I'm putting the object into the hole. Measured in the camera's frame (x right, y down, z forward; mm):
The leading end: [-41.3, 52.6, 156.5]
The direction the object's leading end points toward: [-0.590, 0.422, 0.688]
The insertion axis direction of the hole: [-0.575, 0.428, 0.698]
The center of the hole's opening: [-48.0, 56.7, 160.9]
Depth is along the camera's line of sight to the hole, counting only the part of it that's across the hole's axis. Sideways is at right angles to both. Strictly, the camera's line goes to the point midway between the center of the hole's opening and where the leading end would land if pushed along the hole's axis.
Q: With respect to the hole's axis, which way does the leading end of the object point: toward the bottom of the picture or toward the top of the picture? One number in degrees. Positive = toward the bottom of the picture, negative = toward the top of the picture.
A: -1
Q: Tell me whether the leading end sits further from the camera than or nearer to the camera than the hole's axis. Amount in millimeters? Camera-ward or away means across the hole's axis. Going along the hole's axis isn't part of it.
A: 2.4 mm further
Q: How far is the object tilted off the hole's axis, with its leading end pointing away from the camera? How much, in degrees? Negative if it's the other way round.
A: -1
